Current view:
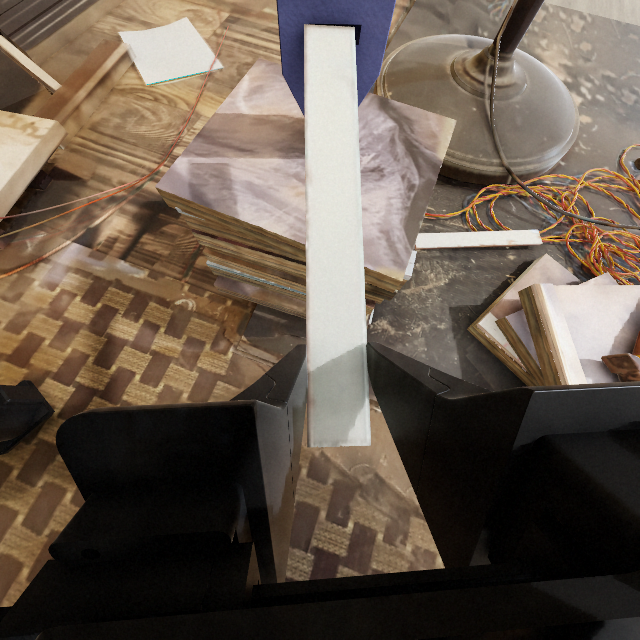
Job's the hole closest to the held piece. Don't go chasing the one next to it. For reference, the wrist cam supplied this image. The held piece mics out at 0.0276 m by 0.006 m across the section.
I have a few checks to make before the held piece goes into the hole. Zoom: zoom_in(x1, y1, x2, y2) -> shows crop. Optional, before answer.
zoom_in(190, 0, 460, 270)
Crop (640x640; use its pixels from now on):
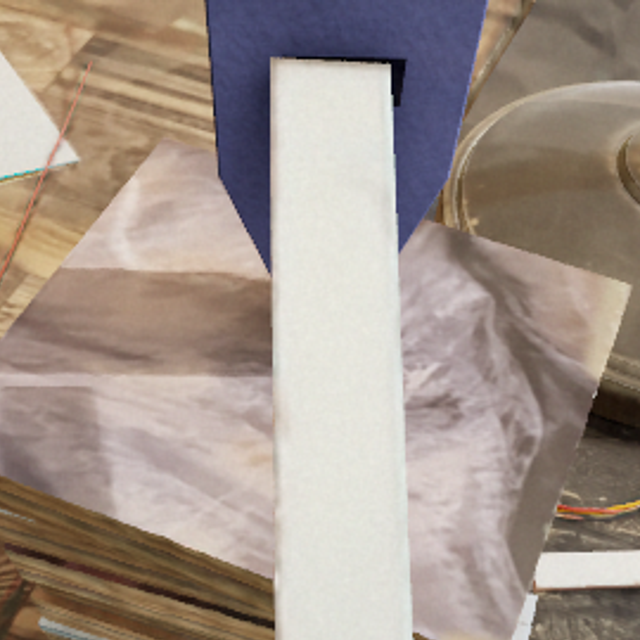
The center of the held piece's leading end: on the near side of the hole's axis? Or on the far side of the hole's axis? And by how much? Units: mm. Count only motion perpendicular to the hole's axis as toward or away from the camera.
near side, 5.0 mm
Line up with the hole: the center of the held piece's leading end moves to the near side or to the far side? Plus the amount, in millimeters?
far side, 5.0 mm
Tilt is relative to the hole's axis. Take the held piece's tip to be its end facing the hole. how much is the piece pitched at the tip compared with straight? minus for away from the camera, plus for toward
+9°
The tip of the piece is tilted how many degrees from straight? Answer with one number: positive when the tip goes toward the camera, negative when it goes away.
+9°
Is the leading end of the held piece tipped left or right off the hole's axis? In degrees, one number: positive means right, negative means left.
+7
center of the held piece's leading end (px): (329, 77)
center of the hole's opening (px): (343, 82)
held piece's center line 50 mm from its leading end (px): (333, 267)
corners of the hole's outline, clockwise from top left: (281, 55), (406, 58), (399, 106), (281, 105)
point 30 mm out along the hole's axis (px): (357, 160)
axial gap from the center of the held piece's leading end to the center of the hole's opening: 7.2 mm
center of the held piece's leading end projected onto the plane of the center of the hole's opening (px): (326, 59)
